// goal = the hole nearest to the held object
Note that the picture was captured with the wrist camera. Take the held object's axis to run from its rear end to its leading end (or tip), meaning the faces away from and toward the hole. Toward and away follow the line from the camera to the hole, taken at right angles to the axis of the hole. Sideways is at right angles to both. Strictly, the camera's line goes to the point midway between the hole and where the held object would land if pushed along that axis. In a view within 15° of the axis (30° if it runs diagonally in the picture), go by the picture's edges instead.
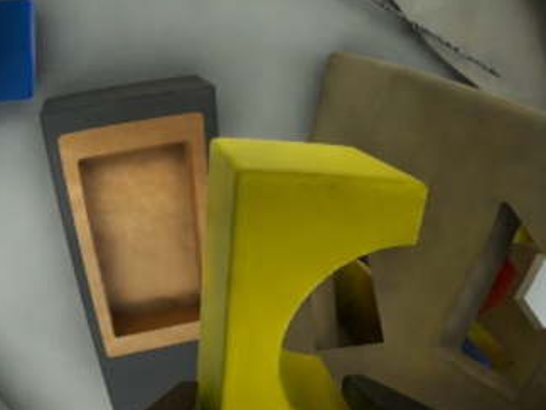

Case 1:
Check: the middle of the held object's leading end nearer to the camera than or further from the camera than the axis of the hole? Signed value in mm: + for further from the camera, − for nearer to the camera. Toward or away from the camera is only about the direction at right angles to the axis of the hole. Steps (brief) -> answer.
Leading end at [269, 279], hole at [148, 247]
Gap along the axis ≈ 48.5 mm
Pushed straight in, it lands at [214, 197]
Its miss has a component of 17.6 px nearer to the camera
Scale that way ≈ 2.95 px/mm
Offset = 17.6 / 2.95 = 6.0 mm
Answer: -6.0
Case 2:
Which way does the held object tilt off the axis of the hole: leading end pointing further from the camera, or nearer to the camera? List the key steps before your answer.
If it were straight, the held object would be seen about 38° from end-on
It's seen about 30° from end-on
Its rear end leans 38 - 30 = 8° nearer to the camera, so its leading end points further from the camera
Answer: Further
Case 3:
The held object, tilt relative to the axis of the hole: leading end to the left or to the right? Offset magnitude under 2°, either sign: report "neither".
Right
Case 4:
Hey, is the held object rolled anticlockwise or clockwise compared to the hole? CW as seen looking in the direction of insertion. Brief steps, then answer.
Across its leading end, its midline runs from [201, 279] to [333, 279]
Matched to the hole, that would run from [201, 288] to [334, 270]
So it's rolled about 8° clockwise
Answer: Clockwise
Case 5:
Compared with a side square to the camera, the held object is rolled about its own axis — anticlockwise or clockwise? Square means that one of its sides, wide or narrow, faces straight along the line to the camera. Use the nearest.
Clockwise
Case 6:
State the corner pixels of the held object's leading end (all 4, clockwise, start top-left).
[209, 136], [355, 146], [312, 386], [195, 391]
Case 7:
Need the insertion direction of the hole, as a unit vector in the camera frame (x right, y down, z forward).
[-0.24, -0.55, 0.80]
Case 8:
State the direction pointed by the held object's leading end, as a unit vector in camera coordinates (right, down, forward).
[-0.12, -0.49, 0.86]
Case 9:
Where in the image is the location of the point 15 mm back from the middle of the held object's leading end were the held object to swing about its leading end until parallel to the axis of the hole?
[295, 319]
